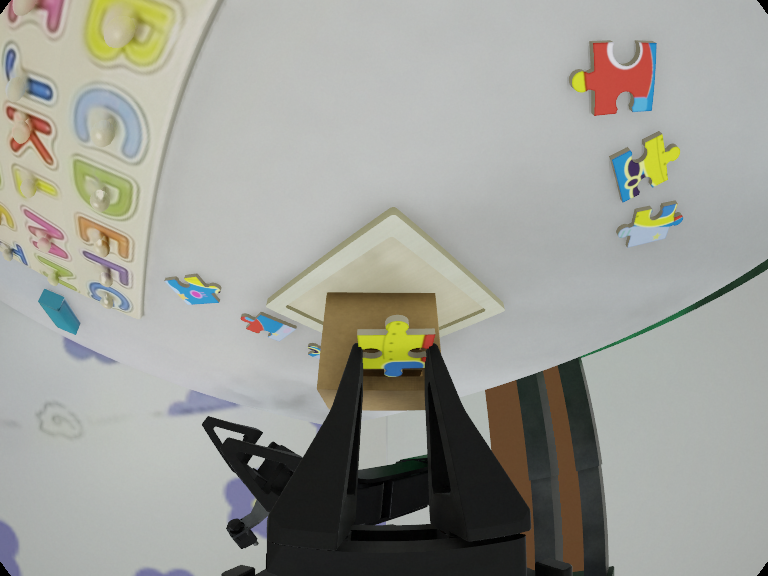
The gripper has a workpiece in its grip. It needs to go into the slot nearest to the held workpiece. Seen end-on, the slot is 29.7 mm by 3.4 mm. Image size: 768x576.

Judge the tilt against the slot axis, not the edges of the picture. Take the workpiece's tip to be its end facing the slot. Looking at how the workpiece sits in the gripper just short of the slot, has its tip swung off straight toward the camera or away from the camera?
Its tip has swung 4° toward the camera.
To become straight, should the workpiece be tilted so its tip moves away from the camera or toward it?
It should be tilted so its tip moves away from the camera.
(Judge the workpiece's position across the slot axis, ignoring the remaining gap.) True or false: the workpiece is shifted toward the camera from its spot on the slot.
True
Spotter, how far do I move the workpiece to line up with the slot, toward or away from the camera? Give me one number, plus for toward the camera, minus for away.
-2.7 mm
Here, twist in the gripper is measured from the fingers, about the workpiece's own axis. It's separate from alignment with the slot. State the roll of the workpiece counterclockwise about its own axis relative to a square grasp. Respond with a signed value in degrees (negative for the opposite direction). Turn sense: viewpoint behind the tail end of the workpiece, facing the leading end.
+1
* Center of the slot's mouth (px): [392, 373]
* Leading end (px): [392, 374]
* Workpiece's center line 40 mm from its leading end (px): [396, 329]
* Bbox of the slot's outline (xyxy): [361, 369, 422, 376]
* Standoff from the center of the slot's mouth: 5.6 mm
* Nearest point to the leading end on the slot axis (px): [392, 369]
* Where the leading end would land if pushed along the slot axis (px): [392, 378]
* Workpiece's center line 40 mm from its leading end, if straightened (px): [396, 336]
